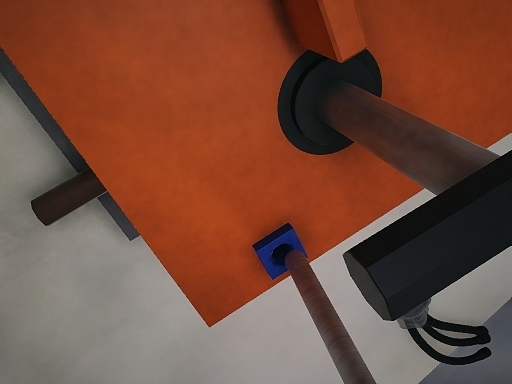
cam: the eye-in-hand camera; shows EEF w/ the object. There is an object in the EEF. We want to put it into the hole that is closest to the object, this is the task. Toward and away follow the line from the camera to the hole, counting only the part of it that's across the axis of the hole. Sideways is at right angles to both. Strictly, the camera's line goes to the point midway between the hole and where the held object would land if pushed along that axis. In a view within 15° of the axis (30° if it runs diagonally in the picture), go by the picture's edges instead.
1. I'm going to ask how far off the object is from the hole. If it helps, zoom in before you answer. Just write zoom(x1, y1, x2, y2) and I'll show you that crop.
zoom(230, 220, 330, 320)
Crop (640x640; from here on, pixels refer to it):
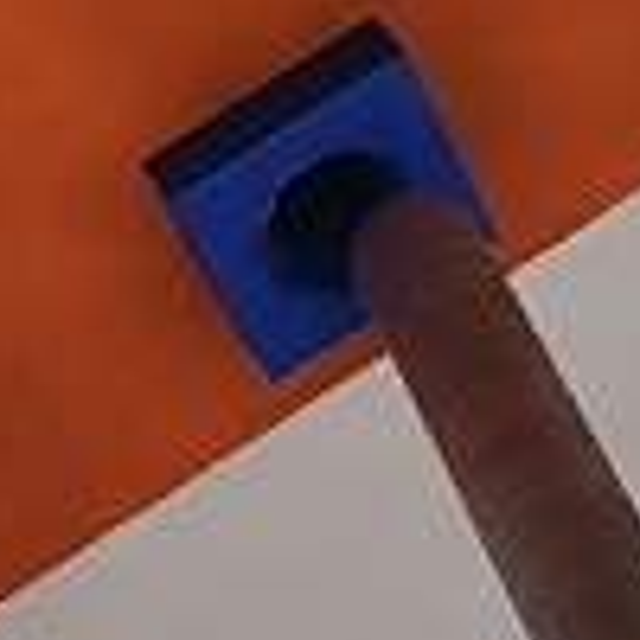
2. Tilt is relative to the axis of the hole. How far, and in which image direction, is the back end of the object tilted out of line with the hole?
7° to the left
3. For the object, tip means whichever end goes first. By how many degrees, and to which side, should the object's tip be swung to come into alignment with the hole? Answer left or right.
7 degrees, left
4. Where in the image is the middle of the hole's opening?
(339, 223)
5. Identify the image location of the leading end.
(397, 219)
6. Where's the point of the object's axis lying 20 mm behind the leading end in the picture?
(507, 429)
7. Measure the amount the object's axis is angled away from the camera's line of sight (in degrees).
40
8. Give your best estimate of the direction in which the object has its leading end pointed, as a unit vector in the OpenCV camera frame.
[-0.24, -0.47, 0.85]
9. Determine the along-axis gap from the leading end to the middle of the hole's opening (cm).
0.32
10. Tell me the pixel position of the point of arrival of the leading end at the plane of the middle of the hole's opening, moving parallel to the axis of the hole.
(375, 191)
